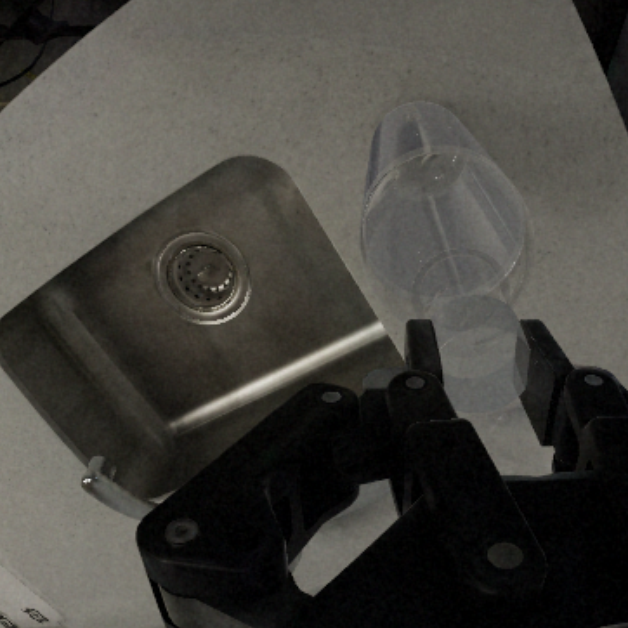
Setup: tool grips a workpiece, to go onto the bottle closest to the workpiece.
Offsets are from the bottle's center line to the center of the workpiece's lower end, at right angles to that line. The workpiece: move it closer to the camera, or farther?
Closer

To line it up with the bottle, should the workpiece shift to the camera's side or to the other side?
the camera's side

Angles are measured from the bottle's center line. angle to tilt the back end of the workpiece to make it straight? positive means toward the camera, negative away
+4°

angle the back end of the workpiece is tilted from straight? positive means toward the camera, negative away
-4°

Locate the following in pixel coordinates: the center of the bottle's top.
[461, 297]

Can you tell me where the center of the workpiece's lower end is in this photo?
[472, 338]

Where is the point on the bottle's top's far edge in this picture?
[472, 339]

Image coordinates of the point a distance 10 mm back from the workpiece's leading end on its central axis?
[477, 357]

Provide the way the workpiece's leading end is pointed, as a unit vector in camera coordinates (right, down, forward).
[-0.01, -0.49, 0.87]

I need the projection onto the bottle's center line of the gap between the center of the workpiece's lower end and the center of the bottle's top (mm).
21.9

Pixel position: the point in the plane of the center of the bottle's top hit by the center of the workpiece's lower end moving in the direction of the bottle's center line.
[464, 306]

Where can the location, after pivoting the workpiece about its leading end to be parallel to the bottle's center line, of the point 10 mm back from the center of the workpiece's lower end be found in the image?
[477, 355]
